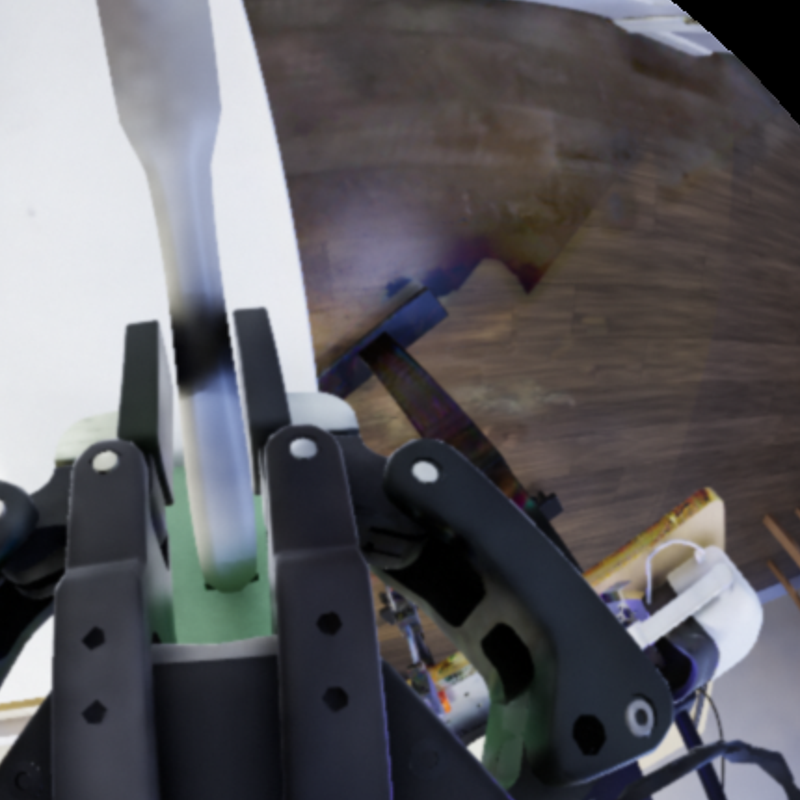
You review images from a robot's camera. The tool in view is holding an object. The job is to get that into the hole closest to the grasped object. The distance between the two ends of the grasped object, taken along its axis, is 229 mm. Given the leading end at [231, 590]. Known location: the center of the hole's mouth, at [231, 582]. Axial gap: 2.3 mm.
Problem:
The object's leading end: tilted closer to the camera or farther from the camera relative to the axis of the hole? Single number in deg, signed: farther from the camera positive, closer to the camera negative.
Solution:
1
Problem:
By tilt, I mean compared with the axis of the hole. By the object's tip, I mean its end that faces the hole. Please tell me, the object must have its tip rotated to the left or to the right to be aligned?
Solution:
To the right.
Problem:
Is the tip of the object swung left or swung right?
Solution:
It's swung left.
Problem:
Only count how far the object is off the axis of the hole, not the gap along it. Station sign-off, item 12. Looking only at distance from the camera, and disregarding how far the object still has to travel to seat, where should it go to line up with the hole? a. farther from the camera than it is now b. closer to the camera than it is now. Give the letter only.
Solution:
a
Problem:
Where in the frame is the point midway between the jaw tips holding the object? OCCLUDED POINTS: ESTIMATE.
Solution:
[202, 348]
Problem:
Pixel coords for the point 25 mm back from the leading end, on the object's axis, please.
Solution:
[224, 529]
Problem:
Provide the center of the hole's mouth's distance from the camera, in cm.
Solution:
17.1 cm
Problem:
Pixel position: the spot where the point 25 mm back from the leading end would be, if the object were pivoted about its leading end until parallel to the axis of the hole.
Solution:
[215, 530]
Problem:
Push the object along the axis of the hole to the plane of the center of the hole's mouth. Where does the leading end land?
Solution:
[232, 595]
